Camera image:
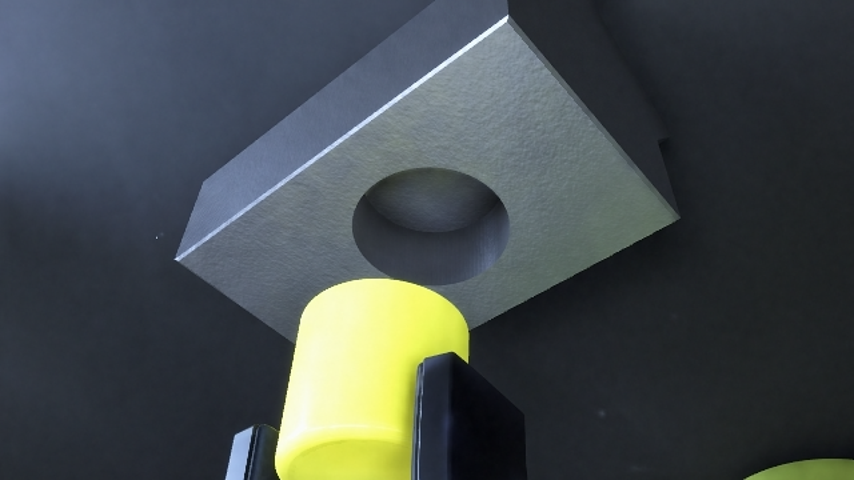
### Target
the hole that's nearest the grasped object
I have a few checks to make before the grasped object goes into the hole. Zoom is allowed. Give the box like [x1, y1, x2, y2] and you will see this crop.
[100, 20, 560, 480]
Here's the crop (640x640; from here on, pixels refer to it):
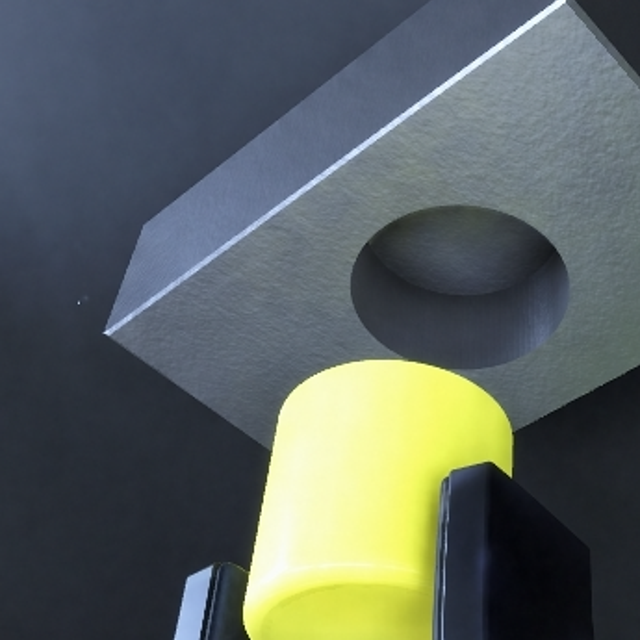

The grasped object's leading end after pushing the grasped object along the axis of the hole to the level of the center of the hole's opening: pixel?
(407, 301)

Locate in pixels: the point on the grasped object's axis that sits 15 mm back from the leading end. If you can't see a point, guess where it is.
(385, 534)

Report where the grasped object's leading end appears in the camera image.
(395, 436)

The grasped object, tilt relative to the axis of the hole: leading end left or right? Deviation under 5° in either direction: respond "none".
none

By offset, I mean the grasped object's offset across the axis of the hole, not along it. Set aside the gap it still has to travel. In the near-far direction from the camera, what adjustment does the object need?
Move it nearer the camera.

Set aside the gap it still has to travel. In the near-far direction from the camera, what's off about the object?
It's too far from the camera.

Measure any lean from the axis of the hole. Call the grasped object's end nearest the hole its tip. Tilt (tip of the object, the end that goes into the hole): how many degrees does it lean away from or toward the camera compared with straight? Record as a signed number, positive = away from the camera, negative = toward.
-4°

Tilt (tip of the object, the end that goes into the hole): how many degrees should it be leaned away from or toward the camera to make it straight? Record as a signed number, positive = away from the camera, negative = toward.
4°

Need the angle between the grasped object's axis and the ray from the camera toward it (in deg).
53°

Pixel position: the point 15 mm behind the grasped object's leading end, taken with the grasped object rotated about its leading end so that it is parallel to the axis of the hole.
(387, 529)

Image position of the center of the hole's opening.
(459, 292)

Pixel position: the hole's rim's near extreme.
(467, 205)

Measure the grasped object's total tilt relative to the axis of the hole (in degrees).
4°
